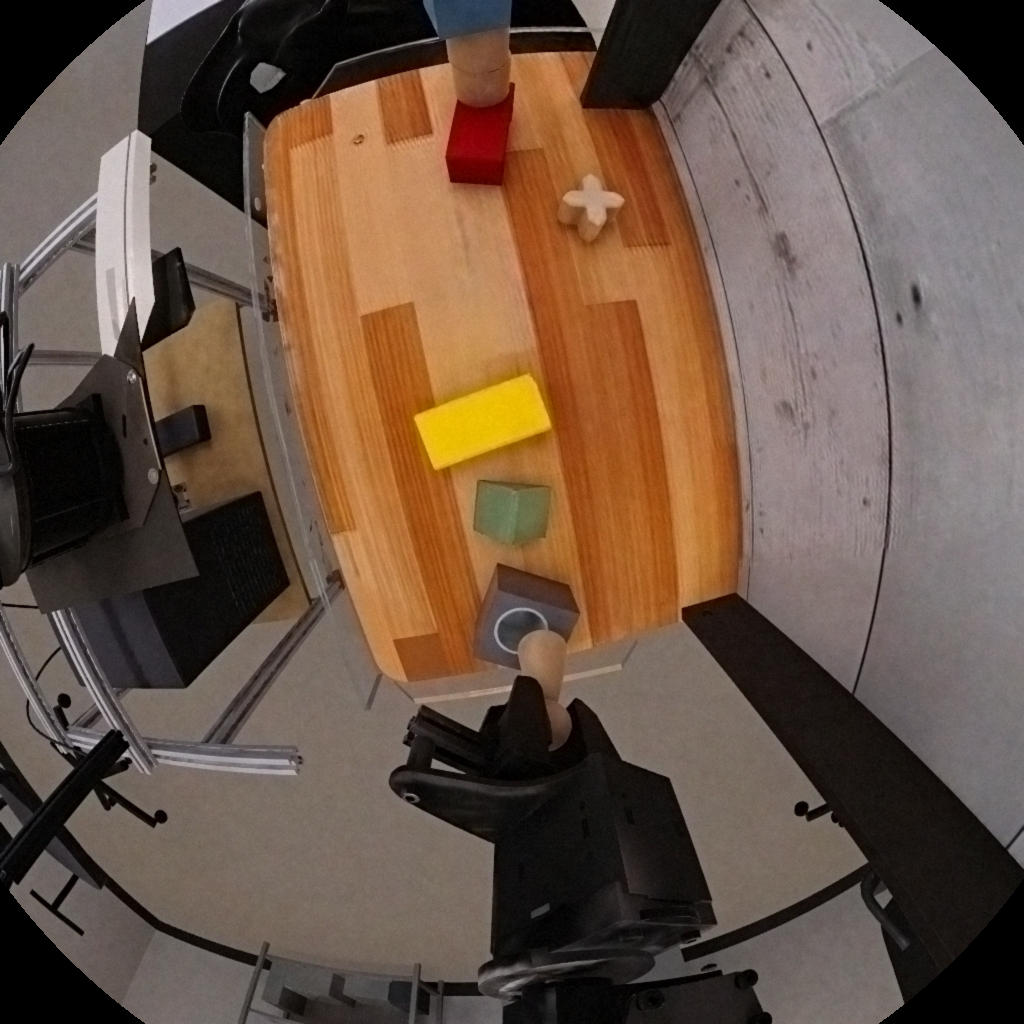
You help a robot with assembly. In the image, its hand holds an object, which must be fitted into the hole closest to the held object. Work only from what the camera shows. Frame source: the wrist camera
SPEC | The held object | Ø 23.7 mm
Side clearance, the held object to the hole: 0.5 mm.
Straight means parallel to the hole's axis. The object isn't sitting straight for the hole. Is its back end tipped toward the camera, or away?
Away
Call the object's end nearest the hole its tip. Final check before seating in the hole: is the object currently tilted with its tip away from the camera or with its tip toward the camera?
It is tilted with its tip 3° toward the camera.
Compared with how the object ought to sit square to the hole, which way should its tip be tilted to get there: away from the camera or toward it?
Away from the camera
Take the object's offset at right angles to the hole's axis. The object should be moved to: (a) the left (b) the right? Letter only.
a
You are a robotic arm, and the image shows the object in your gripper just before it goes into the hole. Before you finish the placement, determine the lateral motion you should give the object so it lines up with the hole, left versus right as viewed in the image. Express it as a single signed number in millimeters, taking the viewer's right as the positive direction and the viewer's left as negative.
-9 mm
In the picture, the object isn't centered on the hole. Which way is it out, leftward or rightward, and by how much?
Rightward, 9 mm
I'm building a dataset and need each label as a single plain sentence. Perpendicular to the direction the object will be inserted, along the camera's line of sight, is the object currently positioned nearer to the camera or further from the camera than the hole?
It is positioned further from the camera.
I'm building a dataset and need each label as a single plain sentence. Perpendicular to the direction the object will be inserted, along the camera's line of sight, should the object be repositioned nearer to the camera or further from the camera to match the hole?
It should be repositioned nearer to the camera.
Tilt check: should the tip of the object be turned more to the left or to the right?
left
